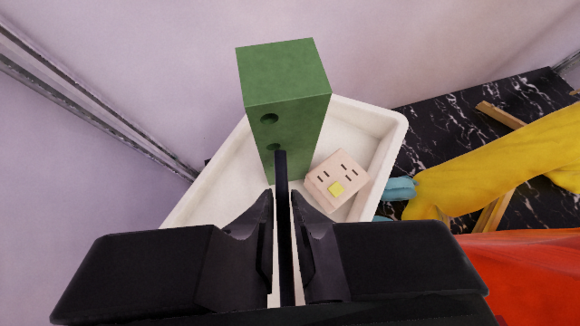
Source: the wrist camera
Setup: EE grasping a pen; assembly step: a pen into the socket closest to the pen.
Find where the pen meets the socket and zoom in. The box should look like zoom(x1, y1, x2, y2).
zoom(220, 120, 320, 220)
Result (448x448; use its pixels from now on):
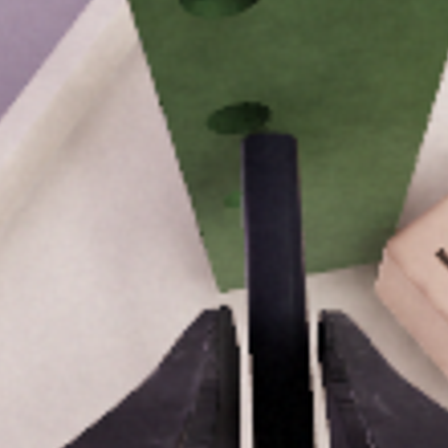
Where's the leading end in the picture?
(269, 142)
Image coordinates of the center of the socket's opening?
(238, 118)
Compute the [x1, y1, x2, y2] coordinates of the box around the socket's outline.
[205, 102, 272, 134]
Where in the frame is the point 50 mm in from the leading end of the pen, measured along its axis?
(284, 439)
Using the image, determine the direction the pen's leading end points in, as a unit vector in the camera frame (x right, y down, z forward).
[-0.06, -0.96, 0.29]
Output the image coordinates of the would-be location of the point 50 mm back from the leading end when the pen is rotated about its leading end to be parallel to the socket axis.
(330, 431)
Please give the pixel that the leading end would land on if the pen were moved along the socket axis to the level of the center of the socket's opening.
(264, 120)
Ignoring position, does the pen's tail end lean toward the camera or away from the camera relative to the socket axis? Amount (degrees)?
Away, 5°
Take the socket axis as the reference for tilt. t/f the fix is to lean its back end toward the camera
true
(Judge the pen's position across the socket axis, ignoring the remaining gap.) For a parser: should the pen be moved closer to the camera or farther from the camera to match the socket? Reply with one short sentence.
It should be moved closer to the camera.
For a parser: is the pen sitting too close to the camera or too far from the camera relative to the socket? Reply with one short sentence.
It is too far from the camera.
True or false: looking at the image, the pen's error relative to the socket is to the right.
True
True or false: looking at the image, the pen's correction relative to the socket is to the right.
False
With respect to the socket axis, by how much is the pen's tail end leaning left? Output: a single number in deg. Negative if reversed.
9
